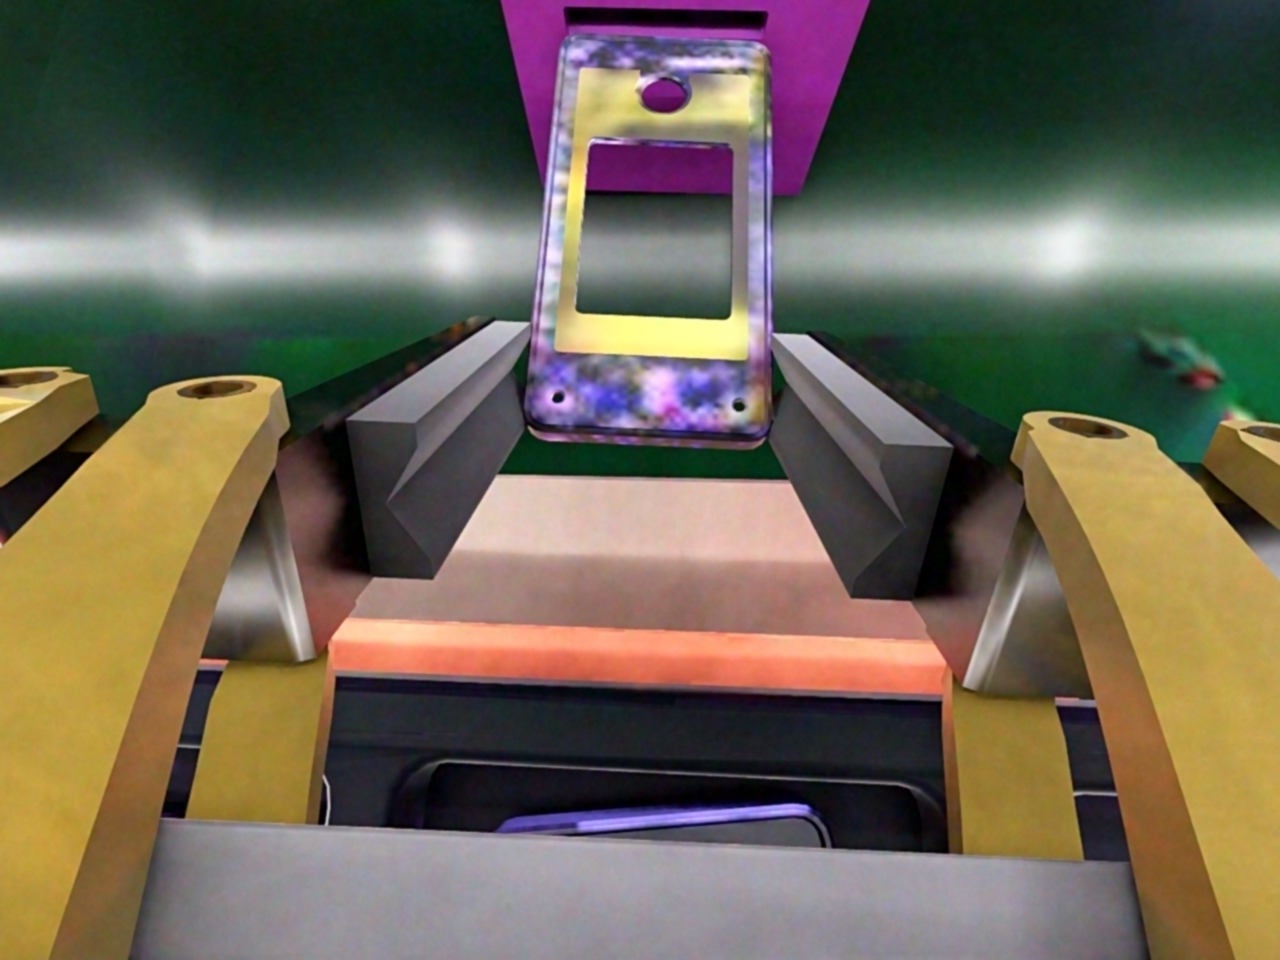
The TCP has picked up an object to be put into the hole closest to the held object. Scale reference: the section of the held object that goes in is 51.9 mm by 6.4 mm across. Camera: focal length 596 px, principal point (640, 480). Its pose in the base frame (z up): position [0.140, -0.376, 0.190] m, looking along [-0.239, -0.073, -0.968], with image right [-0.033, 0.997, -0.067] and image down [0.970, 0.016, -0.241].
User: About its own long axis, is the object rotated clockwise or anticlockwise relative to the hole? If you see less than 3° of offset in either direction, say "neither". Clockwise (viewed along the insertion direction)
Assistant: neither
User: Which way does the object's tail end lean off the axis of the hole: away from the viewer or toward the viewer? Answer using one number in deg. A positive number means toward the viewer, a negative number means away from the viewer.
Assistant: 0
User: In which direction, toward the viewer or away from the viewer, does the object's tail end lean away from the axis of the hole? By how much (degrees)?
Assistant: 0°
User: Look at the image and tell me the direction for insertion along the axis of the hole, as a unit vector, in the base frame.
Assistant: [-1.00, 0.00, 0.00]
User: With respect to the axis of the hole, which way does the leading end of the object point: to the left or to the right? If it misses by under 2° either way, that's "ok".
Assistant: ok
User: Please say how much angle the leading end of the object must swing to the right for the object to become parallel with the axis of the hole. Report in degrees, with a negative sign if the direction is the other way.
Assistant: -1
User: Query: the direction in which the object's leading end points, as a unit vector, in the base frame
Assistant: [-1.00, 0.01, -0.01]
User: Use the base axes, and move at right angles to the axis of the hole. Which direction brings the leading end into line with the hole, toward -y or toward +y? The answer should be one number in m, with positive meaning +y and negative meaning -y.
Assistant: -0.0005
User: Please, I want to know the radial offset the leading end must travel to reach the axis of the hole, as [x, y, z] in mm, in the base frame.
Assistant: [0.0, -0.5, -4.7]
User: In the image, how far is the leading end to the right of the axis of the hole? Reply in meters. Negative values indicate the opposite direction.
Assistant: 0.0003
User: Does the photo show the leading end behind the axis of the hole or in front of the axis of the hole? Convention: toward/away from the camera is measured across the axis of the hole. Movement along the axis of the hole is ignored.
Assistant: In front
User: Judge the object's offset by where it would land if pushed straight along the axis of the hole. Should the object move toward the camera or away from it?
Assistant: away
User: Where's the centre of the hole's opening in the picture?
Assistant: (665, 23)
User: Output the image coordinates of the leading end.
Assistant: (665, 47)
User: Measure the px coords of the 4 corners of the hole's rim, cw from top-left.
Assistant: (562, 6), (769, 11), (763, 39), (566, 34)
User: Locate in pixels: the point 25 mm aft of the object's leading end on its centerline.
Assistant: (662, 129)
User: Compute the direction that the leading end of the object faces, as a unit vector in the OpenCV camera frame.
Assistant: [0.05, -0.97, 0.25]
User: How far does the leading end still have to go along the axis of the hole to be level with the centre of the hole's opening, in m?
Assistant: 0.0135 m
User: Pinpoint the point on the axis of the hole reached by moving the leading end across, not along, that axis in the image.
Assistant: (664, 64)
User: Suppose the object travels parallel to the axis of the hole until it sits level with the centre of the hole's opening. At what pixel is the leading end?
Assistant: (666, 5)
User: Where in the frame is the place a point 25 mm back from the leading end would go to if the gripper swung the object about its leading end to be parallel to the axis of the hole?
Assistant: (663, 130)
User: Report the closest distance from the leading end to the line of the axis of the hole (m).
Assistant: 0.0047
